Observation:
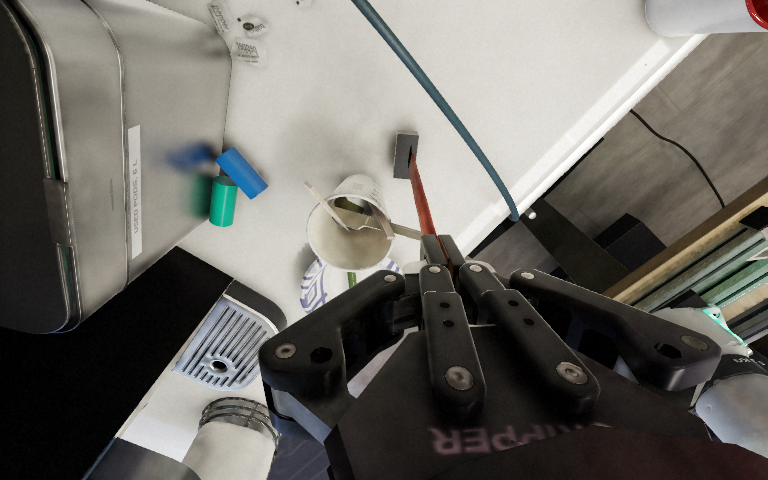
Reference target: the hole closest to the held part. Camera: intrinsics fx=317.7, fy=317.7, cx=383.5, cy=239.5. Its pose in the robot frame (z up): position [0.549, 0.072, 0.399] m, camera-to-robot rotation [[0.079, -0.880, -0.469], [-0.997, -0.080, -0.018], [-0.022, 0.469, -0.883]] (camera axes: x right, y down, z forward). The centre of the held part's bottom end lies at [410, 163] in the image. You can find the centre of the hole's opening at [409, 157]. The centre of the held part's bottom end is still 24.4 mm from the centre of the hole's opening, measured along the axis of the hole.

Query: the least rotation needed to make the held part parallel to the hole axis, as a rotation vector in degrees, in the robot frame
[-1, -1, 0]

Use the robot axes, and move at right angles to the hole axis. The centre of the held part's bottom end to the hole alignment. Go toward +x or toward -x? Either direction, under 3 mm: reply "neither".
neither

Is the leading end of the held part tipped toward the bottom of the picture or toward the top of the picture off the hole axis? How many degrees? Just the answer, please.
0 deg

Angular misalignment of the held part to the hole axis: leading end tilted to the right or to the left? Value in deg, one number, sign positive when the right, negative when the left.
-1

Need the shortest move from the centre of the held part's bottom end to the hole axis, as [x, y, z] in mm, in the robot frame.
[1.6, 0.1, 0.0]

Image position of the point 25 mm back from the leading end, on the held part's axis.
[412, 169]

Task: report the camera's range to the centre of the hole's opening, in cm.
38.2 cm

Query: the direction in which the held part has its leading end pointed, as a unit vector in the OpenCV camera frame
[0.01, -0.46, 0.89]

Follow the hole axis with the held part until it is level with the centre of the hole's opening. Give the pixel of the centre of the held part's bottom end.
[409, 158]
